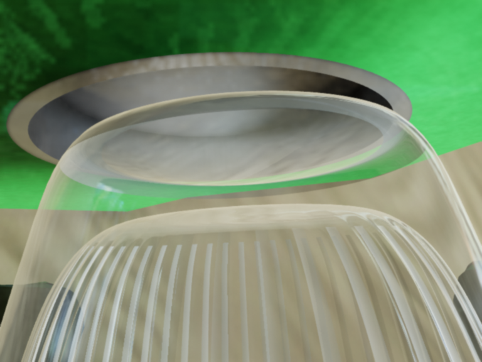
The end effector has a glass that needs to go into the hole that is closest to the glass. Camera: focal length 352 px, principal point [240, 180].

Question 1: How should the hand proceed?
Shift the glass 4 mm left and 8 mm away from the camera. Then guide it straight in.
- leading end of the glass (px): [242, 158]
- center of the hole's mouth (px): [218, 148]
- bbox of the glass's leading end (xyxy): [66, 85, 416, 187]
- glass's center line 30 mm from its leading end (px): [252, 341]
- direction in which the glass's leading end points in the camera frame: [-0.05, -0.98, 0.19]
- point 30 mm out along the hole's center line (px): [226, 305]
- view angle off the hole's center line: 74°

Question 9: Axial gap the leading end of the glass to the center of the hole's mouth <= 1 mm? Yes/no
no
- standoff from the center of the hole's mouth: 4 mm
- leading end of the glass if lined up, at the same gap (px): [219, 170]
